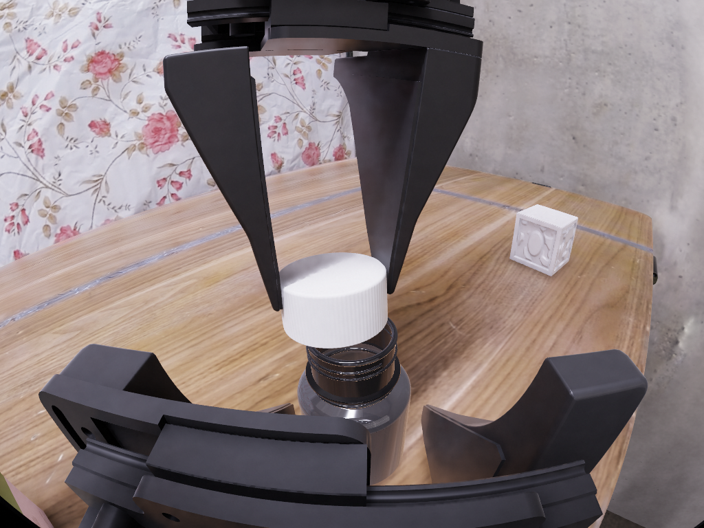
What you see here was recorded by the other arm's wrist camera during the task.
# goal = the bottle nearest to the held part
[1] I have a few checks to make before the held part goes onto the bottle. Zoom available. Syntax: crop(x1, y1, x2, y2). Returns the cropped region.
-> crop(230, 240, 420, 430)
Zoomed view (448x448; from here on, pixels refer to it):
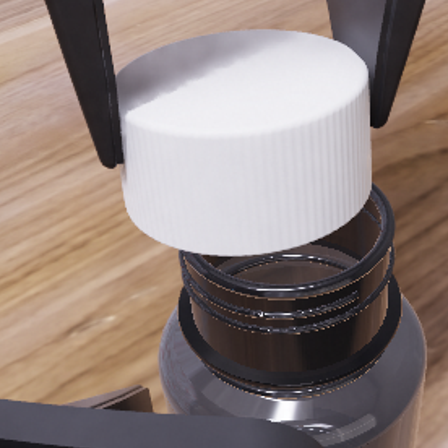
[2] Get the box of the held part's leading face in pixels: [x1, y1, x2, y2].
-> [125, 129, 371, 257]
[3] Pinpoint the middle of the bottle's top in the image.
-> [285, 216]
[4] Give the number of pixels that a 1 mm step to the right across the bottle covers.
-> 6.6
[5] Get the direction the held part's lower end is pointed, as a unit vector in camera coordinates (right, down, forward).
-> [0.06, 0.93, 0.36]
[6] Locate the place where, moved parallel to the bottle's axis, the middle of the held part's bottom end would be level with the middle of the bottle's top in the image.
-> [249, 206]
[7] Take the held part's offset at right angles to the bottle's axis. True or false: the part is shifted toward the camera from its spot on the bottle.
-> False
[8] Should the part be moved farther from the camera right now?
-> No
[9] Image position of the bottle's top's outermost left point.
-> [175, 222]
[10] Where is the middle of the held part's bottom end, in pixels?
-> [247, 185]
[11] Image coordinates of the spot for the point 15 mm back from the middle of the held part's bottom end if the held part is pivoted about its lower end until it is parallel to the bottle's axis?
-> [241, 99]
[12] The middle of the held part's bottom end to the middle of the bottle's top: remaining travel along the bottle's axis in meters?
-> 0.0040 m
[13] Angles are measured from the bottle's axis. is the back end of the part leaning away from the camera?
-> yes
